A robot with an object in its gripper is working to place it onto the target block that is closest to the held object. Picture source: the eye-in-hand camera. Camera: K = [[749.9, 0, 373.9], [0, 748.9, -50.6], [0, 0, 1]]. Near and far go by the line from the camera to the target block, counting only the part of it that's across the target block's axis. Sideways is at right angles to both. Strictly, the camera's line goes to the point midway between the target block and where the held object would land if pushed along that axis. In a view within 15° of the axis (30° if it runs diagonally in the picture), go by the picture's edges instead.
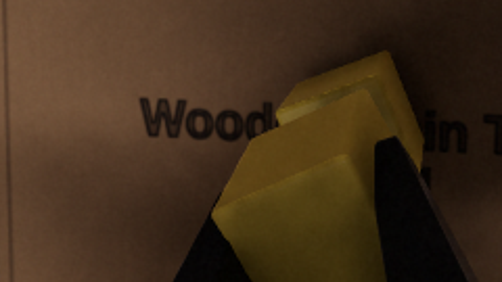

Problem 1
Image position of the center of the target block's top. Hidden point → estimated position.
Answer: (346, 145)

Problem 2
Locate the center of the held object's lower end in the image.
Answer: (339, 167)

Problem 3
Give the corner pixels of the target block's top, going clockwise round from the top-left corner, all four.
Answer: (272, 111), (379, 72), (421, 180), (315, 216)

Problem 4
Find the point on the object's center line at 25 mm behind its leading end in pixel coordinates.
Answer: (315, 249)

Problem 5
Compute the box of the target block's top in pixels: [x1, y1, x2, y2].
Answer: [272, 72, 421, 216]

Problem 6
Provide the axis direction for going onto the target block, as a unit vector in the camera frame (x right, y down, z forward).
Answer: [0.10, -0.08, 0.99]

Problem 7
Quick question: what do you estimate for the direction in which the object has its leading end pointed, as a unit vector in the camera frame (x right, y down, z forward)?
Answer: [0.11, -0.24, 0.96]

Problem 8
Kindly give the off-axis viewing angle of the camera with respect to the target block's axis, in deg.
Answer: 21 degrees

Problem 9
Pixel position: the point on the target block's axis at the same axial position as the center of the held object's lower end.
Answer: (329, 186)

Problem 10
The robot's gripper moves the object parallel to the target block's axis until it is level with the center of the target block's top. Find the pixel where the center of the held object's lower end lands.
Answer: (354, 129)

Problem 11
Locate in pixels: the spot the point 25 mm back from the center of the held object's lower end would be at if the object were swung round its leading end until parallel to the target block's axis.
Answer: (315, 226)

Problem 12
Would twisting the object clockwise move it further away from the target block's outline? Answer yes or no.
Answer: No

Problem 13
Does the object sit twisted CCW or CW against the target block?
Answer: It sits twisted 5° CCW.

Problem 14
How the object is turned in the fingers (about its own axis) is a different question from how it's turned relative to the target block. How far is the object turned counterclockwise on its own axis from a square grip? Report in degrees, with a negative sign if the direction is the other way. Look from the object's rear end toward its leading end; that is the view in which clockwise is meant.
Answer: 6

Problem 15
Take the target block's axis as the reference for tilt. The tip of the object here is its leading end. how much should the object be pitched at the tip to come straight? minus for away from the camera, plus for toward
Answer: -9°

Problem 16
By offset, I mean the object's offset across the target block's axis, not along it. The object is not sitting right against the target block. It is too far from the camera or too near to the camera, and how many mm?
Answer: Too near to the camera, by 4.2 mm.

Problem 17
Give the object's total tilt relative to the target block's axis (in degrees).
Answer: 9 degrees
